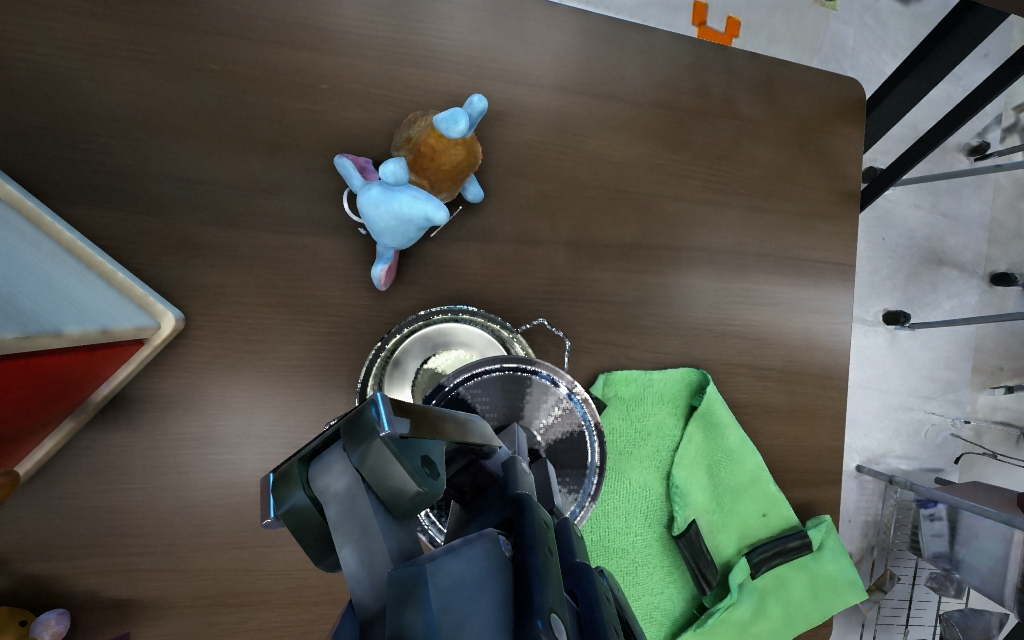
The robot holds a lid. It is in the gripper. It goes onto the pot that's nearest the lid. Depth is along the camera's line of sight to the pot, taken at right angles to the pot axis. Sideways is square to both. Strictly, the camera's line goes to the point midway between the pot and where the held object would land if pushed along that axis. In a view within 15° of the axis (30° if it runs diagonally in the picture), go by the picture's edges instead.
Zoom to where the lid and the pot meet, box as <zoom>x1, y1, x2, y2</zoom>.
<zoom>290, 220, 710, 640</zoom>
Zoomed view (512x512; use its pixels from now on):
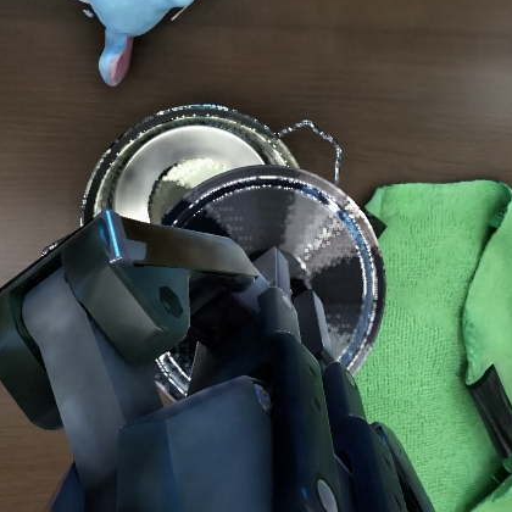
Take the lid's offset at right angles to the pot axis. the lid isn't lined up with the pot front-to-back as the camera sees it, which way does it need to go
forward, toward the camera
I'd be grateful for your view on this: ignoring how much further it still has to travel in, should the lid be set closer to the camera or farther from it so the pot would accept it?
closer
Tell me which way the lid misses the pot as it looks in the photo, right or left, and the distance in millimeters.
Right, 10.5 millimeters
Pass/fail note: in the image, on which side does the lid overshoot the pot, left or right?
Right
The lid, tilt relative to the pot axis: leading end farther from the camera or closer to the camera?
Farther
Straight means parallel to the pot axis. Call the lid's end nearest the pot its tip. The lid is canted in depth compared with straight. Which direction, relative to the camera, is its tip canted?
Away from the camera
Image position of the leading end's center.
(264, 292)
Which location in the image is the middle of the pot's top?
(201, 218)
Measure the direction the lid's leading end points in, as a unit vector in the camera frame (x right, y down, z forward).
[-0.21, 0.04, 0.98]
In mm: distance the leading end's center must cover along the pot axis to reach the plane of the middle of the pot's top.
Unclear when looking along the axis: roughly 27 to 49 mm. A side view would settle it.
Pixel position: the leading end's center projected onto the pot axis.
(207, 237)
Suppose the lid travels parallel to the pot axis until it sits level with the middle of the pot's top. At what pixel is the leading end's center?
(250, 266)
